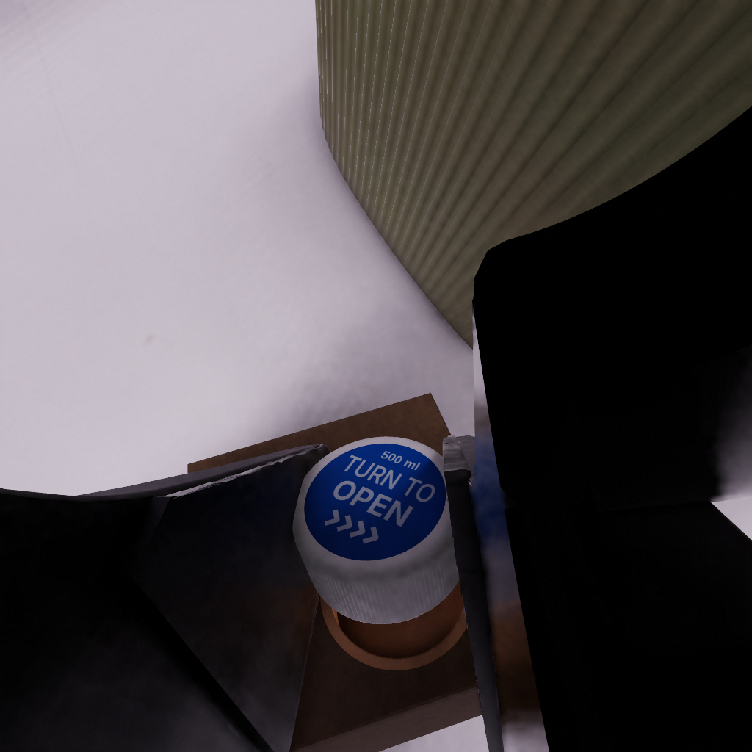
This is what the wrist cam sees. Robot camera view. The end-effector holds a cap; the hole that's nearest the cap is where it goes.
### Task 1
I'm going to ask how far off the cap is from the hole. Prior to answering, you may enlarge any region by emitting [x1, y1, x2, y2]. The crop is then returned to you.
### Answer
[200, 352, 600, 752]
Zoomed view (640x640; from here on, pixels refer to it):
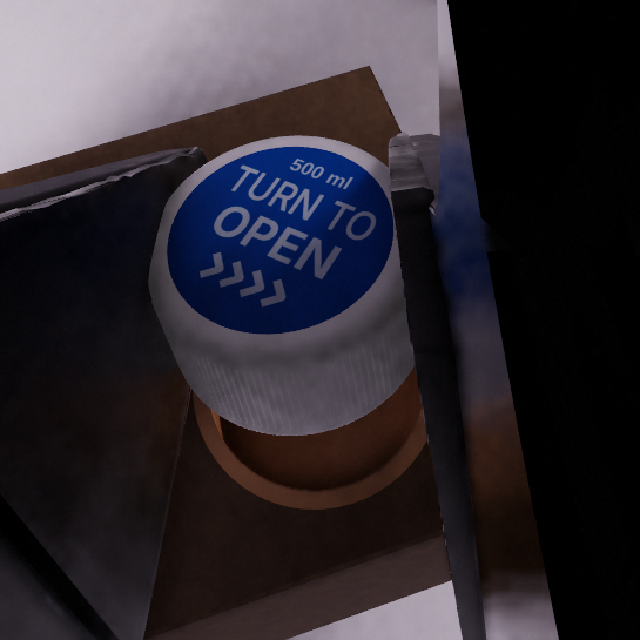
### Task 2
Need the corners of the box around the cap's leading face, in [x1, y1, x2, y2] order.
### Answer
[172, 206, 429, 436]
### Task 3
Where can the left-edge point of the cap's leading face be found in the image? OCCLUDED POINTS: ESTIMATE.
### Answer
[173, 342]
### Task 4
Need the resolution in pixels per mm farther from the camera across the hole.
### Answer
6.6
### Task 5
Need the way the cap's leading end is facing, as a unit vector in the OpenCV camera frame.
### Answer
[0.16, 0.77, 0.62]
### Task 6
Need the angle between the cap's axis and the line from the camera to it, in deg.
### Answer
34 degrees
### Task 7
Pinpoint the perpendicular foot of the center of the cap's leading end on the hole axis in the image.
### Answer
[290, 272]
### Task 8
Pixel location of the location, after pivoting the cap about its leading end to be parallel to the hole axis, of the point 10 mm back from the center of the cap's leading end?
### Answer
[288, 266]
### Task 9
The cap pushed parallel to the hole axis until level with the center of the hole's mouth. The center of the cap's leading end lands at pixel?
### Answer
[323, 405]
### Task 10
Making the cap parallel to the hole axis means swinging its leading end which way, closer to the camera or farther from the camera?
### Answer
Farther
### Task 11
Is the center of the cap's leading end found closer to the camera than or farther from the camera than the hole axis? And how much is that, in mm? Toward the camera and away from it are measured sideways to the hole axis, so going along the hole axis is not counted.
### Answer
Closer, 5.0 mm
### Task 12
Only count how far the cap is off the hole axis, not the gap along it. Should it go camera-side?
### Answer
No.
